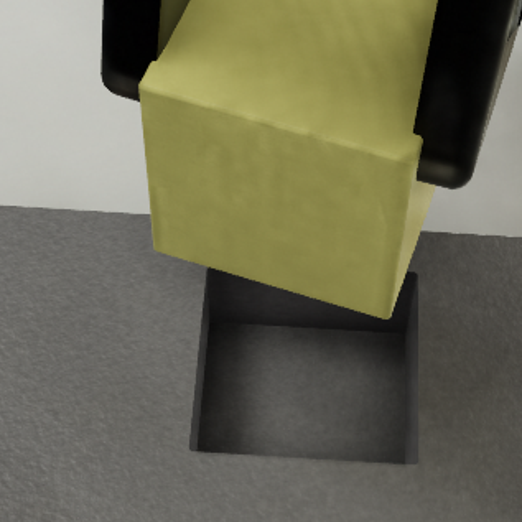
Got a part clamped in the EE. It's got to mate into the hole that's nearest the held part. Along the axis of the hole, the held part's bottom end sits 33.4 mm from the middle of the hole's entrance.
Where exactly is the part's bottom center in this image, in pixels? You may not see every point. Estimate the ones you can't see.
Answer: (307, 193)

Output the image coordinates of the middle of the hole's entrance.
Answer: (308, 357)

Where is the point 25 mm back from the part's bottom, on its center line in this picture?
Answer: (317, 55)

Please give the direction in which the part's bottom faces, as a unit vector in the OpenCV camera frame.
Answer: [-0.04, 0.59, 0.81]

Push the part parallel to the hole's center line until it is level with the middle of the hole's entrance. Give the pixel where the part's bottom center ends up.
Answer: (297, 330)

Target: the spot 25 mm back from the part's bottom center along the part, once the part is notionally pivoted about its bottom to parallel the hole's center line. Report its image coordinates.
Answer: (317, 60)

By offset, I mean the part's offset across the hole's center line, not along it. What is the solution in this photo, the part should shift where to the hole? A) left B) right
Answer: B

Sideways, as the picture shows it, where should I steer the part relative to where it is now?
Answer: Further right

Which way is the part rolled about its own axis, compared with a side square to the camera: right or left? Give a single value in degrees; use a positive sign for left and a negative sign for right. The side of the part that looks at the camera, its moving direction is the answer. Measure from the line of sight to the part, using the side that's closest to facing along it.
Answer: 15

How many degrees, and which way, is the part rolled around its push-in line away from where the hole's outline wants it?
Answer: 16° clockwise.

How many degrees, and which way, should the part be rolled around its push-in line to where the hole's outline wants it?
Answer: 16° counterclockwise.

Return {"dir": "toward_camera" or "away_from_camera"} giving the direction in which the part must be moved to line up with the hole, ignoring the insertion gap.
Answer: {"dir": "toward_camera"}

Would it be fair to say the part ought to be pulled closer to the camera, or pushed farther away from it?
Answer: pulled
